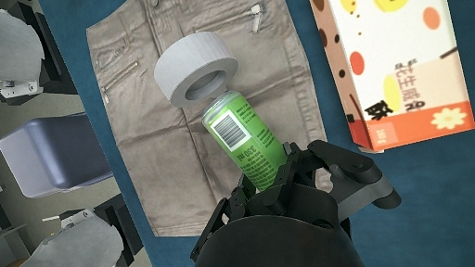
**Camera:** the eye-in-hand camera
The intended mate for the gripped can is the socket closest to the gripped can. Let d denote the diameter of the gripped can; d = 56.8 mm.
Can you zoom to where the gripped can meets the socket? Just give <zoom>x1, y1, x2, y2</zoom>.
<zoom>130, 40, 320, 230</zoom>
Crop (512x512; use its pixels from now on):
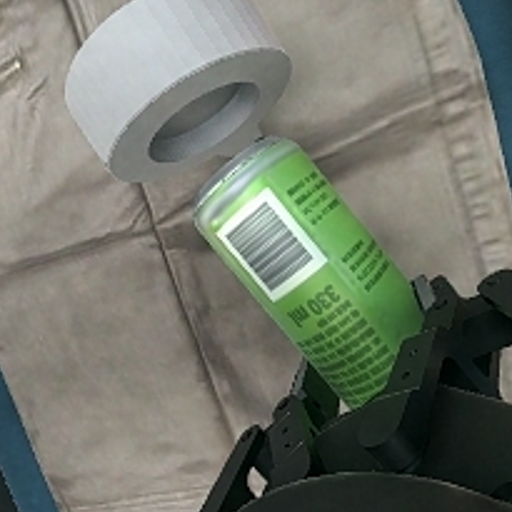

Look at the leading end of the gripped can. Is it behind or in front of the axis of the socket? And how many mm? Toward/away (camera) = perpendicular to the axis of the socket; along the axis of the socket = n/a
Unclear from this view: somewhere between 10.0 mm in front and 3.0 mm behind. A closer look or another angle would help.

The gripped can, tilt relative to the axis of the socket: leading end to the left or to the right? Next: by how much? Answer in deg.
left, 7°

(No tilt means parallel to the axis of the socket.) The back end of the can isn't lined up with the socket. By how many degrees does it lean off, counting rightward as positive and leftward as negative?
+7°

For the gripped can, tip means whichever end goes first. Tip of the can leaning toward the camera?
Yes

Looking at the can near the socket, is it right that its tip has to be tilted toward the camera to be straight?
No

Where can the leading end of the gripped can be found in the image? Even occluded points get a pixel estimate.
(234, 171)

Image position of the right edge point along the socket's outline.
(259, 91)

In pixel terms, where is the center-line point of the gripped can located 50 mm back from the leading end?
(307, 259)

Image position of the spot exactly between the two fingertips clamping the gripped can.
(374, 332)

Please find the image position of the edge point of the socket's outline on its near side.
(190, 101)

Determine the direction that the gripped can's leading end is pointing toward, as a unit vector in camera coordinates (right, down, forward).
[-0.64, -0.77, -0.05]

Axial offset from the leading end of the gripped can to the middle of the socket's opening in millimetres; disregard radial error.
26.3 mm

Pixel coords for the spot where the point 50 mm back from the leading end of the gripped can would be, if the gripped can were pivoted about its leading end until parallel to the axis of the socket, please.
(297, 267)

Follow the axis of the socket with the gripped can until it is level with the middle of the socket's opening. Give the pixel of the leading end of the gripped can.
(202, 120)
